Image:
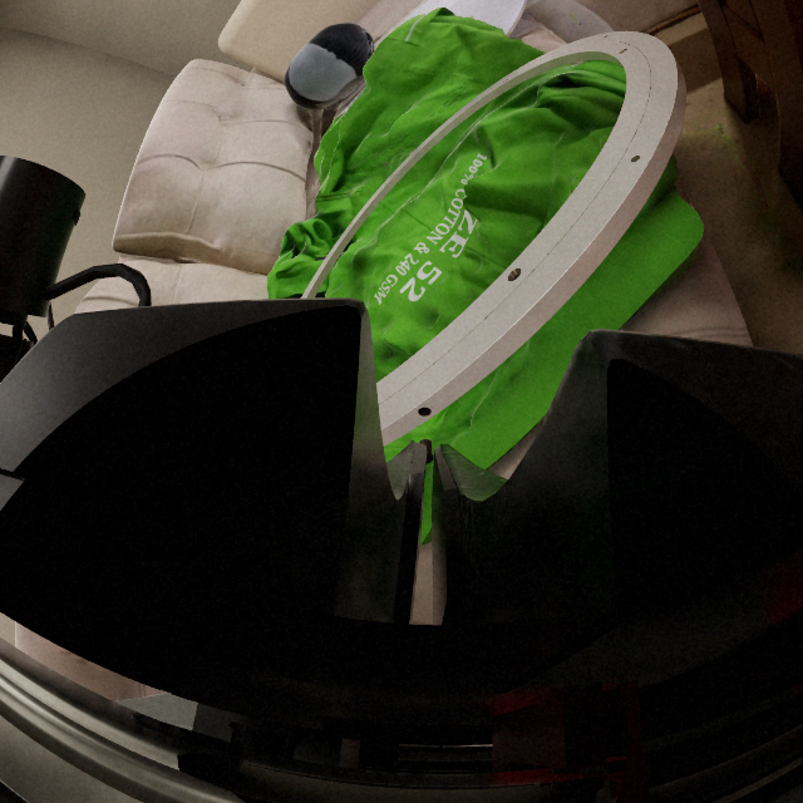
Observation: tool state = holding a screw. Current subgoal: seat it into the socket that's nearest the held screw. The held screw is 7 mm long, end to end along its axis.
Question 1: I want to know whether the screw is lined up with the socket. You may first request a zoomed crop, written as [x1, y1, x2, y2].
[360, 340, 490, 470]
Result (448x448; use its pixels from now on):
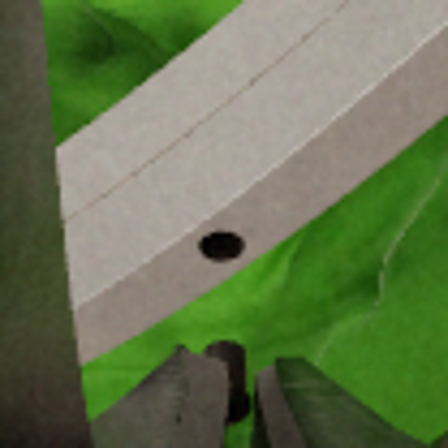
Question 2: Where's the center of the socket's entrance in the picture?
[222, 246]
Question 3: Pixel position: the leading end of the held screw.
[224, 353]
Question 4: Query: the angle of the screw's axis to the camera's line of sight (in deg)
54
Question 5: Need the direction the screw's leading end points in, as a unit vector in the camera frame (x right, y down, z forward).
[0.02, -0.75, 0.66]
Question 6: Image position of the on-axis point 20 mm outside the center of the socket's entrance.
[225, 413]
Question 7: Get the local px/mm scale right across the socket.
10.3
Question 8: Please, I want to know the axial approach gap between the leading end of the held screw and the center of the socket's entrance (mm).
8.4
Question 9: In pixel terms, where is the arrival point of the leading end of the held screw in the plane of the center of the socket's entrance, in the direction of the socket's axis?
[222, 287]
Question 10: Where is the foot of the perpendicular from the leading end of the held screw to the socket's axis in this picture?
[223, 312]
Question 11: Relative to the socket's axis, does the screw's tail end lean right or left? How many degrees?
Unclear from this view: probably between 25° left and 7° right. I'd look again from closer, or from another side.
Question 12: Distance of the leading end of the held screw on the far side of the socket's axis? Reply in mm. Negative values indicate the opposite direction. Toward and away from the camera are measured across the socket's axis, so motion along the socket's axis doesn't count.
6.1
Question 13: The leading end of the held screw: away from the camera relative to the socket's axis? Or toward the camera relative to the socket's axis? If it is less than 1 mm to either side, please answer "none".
Away
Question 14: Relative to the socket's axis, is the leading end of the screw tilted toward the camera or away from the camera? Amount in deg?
Unclear from this view: somewhere between 9° toward and 24° away. I'd look again from closer, or from another side.
